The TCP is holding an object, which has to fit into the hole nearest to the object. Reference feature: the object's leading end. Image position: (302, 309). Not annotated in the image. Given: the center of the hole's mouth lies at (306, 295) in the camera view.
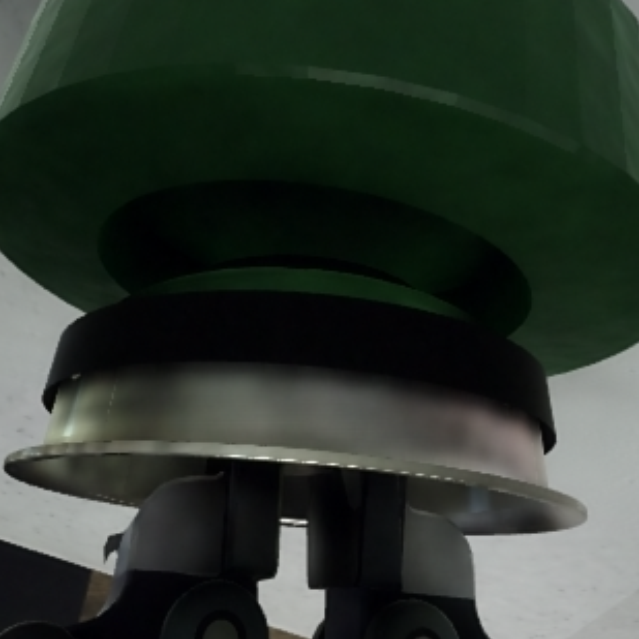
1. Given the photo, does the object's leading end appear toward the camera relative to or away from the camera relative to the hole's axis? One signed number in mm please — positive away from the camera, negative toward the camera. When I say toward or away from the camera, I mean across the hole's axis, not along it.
-5.7
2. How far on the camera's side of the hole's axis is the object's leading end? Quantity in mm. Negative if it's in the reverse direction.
5.7
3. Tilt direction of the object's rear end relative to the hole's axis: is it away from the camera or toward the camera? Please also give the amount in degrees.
toward, 1°
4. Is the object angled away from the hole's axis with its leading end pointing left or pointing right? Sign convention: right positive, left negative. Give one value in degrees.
-4
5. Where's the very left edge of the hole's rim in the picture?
(102, 263)
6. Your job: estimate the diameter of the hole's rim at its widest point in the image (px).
438 px
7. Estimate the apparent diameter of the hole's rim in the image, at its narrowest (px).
172 px
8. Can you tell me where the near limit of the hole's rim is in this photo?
(323, 185)
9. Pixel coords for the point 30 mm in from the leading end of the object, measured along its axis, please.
(289, 495)
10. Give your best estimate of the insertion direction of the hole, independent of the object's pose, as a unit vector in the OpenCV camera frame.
[0.16, -0.88, 0.45]
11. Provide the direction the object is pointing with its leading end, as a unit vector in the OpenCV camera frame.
[0.08, -0.88, 0.46]
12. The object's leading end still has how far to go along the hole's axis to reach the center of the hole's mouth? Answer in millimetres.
5.0 mm
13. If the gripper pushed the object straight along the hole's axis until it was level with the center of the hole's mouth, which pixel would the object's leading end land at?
(306, 283)
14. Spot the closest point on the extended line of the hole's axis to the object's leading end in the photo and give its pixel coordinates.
(302, 321)
